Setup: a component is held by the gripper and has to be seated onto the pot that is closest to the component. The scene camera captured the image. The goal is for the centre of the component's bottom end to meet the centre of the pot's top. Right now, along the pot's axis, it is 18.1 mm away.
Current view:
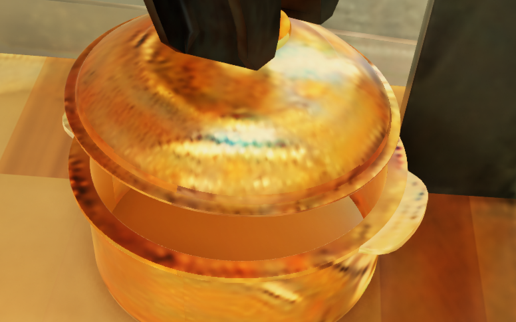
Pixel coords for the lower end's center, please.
[236, 99]

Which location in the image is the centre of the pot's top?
[240, 152]

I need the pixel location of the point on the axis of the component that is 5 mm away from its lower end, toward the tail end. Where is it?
[238, 83]

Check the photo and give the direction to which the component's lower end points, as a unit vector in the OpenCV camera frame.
[-0.15, 0.74, 0.66]

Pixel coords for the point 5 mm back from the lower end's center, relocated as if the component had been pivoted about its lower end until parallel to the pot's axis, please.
[237, 83]

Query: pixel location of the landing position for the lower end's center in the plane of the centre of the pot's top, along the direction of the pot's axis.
[235, 153]

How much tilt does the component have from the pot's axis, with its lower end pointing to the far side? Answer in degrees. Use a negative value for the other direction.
+1

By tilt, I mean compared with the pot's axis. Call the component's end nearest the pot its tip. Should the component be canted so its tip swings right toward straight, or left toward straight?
Right
